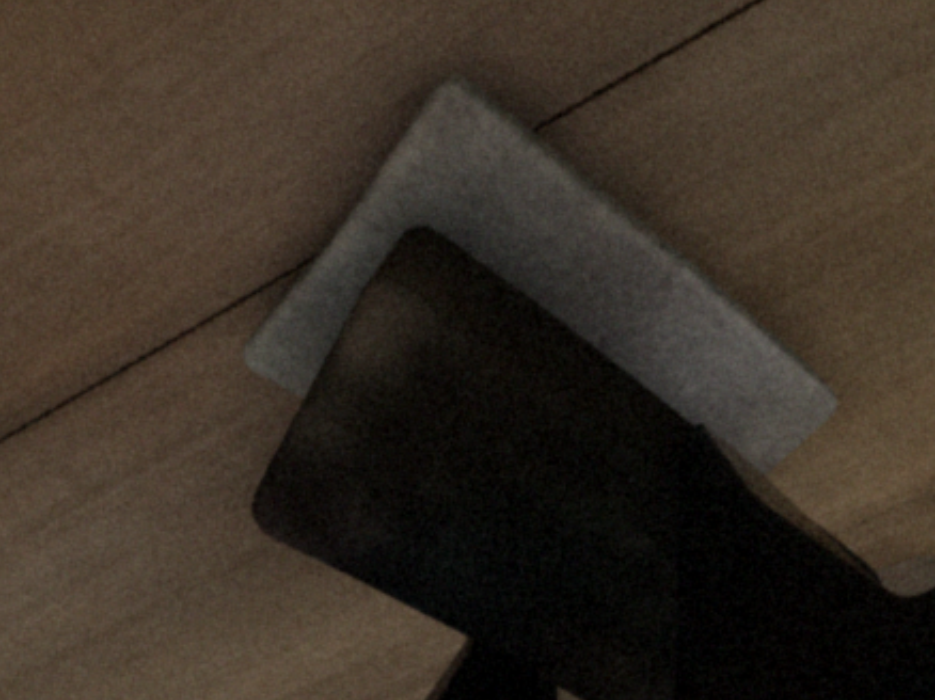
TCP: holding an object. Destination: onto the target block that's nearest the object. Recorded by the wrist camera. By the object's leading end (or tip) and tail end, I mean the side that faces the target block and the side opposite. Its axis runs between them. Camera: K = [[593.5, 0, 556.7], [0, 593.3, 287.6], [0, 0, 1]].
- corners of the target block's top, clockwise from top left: (448, 76), (853, 410), (643, 583), (234, 366)
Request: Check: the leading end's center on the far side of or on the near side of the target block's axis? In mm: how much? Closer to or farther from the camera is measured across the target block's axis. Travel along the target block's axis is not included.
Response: far side, 19 mm
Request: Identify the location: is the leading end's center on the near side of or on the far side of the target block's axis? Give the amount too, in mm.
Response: far side, 19 mm
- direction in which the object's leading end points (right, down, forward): [0.00, -0.41, 0.91]
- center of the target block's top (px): (569, 389)
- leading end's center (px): (612, 497)
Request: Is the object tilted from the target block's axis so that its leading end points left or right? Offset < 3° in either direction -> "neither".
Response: right
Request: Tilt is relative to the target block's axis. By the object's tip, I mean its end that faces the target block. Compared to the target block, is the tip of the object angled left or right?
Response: Right.
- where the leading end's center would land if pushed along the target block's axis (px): (601, 451)
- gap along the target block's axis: 14 mm
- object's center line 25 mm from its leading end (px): (624, 604)
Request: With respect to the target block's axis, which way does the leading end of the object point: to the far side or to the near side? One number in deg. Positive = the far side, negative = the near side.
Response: 3
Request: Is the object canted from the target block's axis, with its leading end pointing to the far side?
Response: yes
